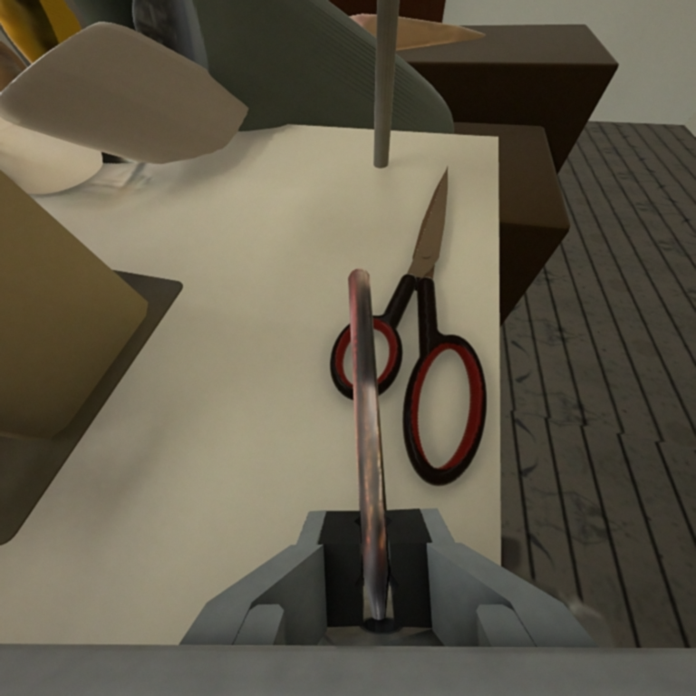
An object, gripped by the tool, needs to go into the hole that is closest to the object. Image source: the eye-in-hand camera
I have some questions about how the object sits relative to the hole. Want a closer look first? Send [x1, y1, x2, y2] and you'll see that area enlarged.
[260, 490, 460, 690]
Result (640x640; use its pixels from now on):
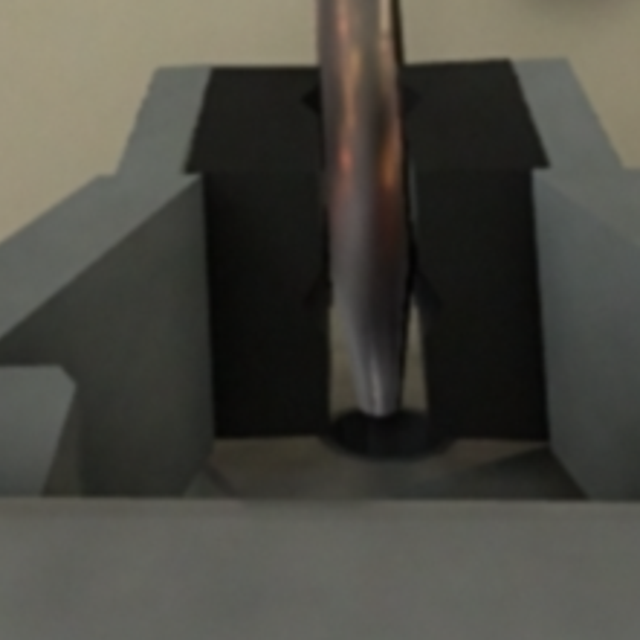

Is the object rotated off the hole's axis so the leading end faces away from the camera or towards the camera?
away

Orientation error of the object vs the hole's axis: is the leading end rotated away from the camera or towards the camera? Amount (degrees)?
away, 8 deg

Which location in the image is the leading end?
(379, 403)

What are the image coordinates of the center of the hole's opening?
(385, 431)

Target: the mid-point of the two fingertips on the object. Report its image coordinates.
(363, 135)

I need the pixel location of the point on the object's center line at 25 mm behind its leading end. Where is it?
(357, 45)

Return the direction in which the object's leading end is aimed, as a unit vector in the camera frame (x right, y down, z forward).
[0.04, 0.93, -0.36]

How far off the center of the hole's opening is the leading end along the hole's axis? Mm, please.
1.5 mm

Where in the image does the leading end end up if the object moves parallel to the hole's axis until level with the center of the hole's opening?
(381, 429)

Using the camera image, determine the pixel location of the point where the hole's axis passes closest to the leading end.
(383, 405)
